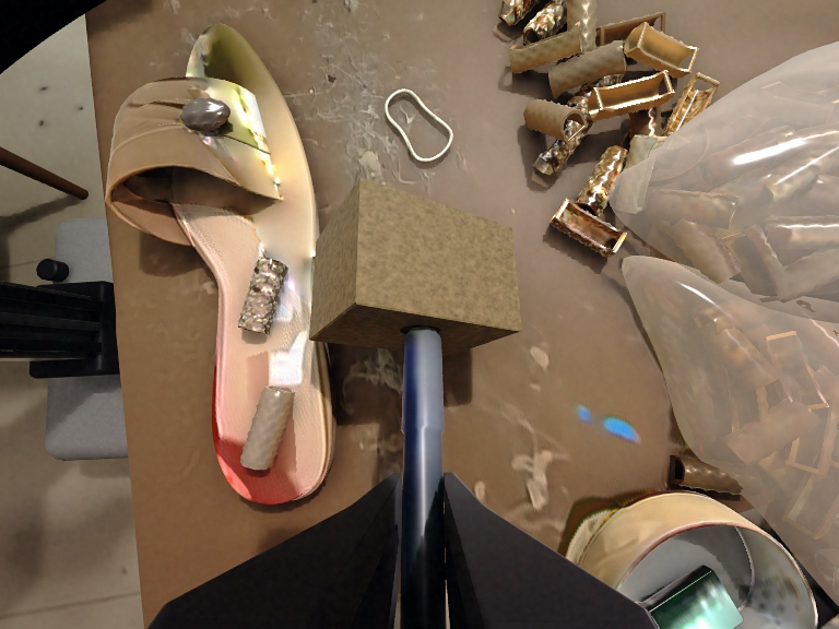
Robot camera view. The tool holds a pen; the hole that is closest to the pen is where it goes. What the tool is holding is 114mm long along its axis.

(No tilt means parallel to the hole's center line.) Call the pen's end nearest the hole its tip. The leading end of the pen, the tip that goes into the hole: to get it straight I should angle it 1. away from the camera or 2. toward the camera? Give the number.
2

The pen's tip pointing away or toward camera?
away

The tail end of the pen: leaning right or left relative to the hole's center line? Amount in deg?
left, 1°

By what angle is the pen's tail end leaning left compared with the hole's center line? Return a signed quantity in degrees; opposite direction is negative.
+1

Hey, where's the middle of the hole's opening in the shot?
[420, 330]

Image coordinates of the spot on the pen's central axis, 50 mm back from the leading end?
[423, 484]

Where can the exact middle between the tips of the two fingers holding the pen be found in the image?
[423, 492]

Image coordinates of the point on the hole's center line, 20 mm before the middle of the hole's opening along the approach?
[421, 386]

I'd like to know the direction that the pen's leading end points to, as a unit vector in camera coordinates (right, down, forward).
[0.00, -0.85, 0.52]

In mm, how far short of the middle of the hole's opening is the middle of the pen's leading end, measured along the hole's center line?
2 mm

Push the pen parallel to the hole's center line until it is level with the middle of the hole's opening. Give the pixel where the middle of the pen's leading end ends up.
[422, 328]

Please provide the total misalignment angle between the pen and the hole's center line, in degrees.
13°
